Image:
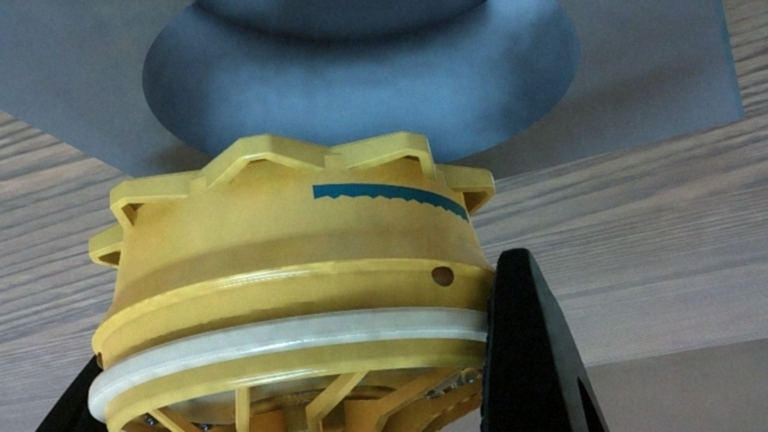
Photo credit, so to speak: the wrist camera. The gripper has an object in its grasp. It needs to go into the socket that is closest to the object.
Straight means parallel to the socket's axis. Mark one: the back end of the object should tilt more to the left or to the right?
left
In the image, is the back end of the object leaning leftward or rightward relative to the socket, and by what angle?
Rightward, 4°
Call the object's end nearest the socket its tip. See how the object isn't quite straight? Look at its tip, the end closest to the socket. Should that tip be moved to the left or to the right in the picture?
Right
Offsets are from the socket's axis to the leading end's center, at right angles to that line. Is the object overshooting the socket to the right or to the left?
left
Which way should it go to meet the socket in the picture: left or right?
Right
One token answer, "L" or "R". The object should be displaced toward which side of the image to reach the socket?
R
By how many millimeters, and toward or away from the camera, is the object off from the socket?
10.2 mm away from the camera.
